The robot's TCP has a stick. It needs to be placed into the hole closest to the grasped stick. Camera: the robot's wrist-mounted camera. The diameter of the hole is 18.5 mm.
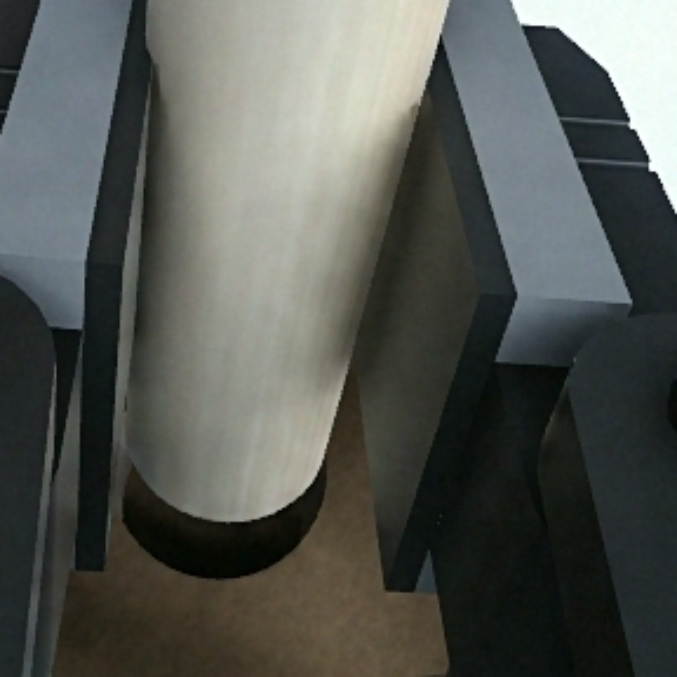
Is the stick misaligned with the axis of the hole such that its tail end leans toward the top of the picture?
yes
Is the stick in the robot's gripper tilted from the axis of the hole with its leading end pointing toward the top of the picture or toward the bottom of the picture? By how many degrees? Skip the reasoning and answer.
25° down
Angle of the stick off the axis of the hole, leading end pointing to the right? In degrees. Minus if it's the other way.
-4
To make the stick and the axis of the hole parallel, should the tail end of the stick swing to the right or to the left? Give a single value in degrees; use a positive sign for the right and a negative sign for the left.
-4
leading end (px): x=223, y=443
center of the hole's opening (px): x=218, y=466
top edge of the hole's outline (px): x=218, y=360
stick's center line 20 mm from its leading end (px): x=253, y=259
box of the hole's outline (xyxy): [109, 360, 327, 579]
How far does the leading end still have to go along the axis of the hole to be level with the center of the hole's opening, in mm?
Can't tell exactly when looking along the axis: roughly 10 to 21 mm. A side view would settle it.
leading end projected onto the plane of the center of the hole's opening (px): x=219, y=471
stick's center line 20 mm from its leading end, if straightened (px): x=232, y=379
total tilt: 25°
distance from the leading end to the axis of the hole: 0.4 mm
